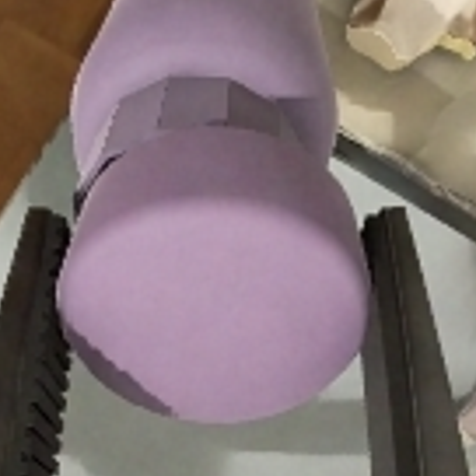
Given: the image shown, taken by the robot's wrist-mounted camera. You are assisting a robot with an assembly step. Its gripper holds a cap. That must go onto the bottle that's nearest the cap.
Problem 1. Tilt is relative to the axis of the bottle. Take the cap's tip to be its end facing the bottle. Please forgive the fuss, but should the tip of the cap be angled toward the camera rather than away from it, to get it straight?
Yes
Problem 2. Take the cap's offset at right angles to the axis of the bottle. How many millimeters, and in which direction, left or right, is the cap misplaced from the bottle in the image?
5.8 mm, right
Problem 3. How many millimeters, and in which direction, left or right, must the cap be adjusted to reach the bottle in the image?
5.8 mm, left
